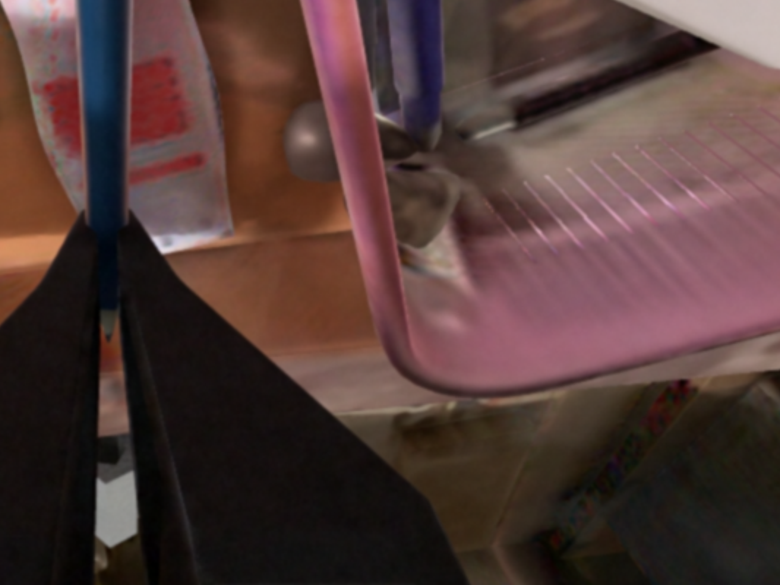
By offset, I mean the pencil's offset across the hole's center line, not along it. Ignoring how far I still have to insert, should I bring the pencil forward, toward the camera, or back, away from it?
I should bring it back.
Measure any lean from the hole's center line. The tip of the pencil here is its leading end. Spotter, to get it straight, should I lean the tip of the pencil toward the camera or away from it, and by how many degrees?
Toward the camera, 5°
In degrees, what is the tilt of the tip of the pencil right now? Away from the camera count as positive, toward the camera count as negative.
+5°
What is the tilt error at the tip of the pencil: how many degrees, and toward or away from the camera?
5° away from the camera
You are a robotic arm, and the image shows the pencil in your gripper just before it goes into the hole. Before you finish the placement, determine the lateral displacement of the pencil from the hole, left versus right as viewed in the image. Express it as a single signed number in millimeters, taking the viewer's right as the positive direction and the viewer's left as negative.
+2 mm
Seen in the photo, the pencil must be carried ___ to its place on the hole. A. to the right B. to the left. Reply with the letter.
B
